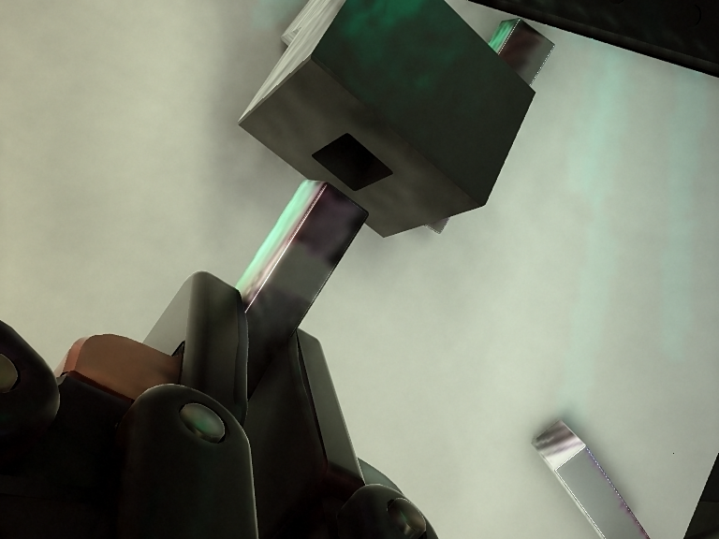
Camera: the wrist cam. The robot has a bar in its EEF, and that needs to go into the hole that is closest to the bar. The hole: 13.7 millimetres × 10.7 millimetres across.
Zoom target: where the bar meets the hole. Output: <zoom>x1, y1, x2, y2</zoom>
<zoom>90, 20, 480, 410</zoom>
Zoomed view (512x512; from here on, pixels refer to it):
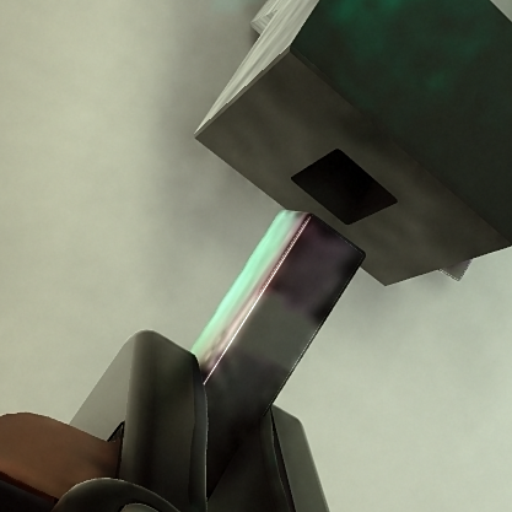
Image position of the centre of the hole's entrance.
[342, 189]
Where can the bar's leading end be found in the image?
[323, 230]
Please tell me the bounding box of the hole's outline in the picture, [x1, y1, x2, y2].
[288, 147, 401, 225]
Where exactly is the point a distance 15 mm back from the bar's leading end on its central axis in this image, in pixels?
[257, 332]
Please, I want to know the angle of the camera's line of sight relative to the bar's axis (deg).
81.7
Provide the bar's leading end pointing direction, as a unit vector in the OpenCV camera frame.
[0.54, -0.84, 0.07]
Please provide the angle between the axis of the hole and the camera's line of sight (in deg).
59.9
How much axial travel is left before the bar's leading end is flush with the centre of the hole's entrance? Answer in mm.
8.6 mm
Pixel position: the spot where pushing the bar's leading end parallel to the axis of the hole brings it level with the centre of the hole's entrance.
[353, 177]
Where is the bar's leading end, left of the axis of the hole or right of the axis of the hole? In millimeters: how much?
0.4 mm right
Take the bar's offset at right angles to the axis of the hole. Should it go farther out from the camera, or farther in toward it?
Farther out from the camera, 3.9 mm.
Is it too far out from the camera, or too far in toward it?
Too far in toward the camera, 3.9 mm.
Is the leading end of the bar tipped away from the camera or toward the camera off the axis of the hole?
Toward
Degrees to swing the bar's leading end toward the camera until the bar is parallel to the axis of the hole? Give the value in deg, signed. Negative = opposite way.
-18.8
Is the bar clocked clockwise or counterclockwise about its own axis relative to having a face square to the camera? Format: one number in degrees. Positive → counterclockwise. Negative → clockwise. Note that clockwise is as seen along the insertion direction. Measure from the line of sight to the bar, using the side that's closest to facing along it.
-17.8
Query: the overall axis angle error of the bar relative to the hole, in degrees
19.1
